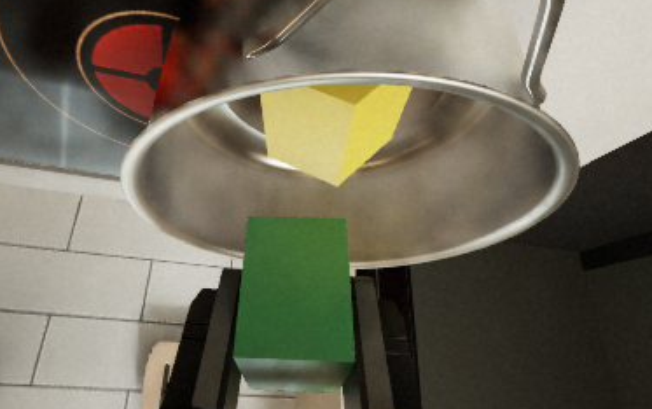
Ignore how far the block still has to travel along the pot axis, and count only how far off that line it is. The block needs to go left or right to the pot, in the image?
Right
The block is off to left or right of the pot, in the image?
Left
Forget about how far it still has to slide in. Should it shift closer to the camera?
Yes
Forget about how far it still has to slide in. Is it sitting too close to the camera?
No
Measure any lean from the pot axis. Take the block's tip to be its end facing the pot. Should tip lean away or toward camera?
toward
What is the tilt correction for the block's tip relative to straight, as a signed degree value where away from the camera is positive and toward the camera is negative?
-11°
